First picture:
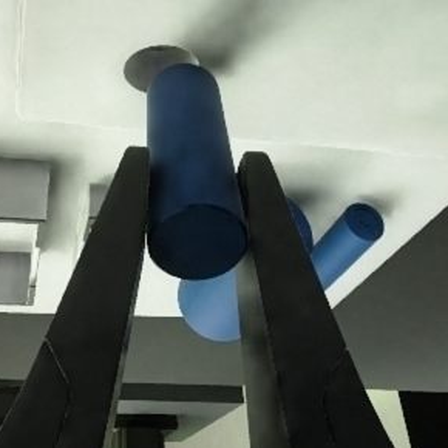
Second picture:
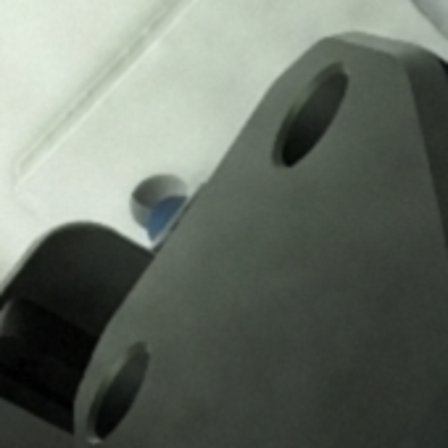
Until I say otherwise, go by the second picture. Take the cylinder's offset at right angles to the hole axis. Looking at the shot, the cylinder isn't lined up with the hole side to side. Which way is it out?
Right
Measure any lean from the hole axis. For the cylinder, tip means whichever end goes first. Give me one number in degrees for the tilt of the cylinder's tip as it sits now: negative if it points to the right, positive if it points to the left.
+14°
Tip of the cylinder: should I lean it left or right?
Right.
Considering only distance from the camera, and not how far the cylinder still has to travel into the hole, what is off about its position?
It is too far from the camera
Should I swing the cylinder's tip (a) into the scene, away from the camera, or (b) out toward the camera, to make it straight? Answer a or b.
b
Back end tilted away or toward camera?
toward
